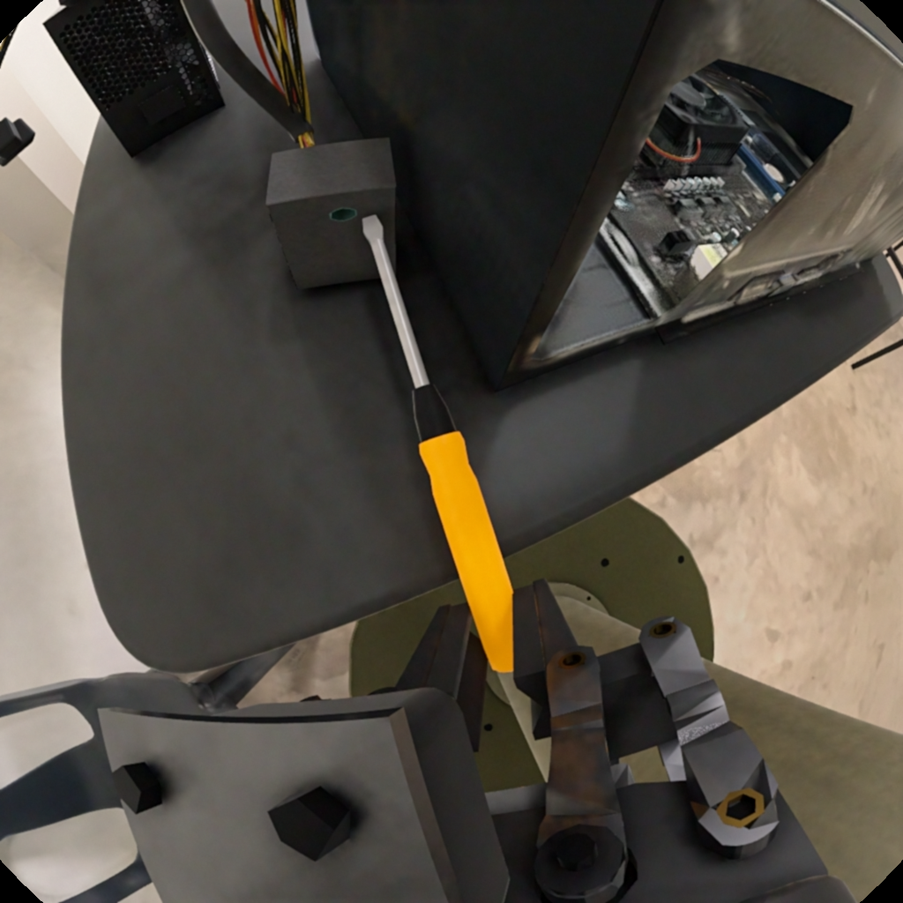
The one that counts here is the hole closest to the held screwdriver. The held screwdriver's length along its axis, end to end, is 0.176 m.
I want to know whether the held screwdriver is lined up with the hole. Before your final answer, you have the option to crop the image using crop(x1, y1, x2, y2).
crop(280, 170, 420, 310)
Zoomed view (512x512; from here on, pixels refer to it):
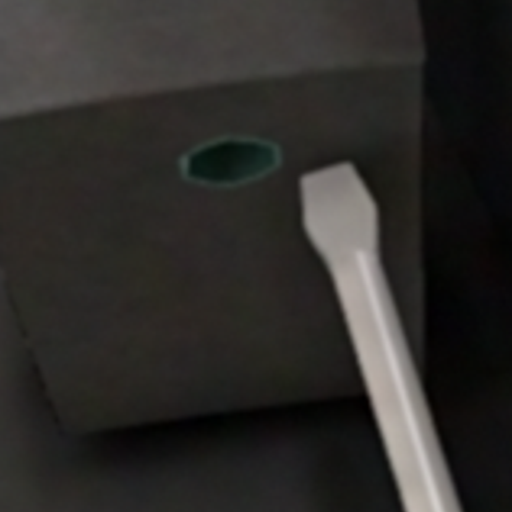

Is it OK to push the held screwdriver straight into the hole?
No. Tilt the held screwdriver's back end 9.5° left and 5.8° towards the camera, pivoting on its leading end. Move the held screwdriver 10.1 mm left and 0.8 mm towards the camera. Then push it straight in.

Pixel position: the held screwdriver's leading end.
[325, 171]

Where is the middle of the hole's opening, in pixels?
[230, 161]

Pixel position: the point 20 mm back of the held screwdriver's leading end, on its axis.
[372, 317]

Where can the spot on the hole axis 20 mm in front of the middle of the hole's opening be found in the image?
[237, 300]

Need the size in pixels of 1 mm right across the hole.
9.4

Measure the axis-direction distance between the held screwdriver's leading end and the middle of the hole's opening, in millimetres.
2.3

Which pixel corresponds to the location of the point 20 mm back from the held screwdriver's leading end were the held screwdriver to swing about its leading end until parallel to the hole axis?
[339, 311]

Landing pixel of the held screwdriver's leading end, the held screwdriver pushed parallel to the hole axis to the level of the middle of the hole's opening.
[324, 156]
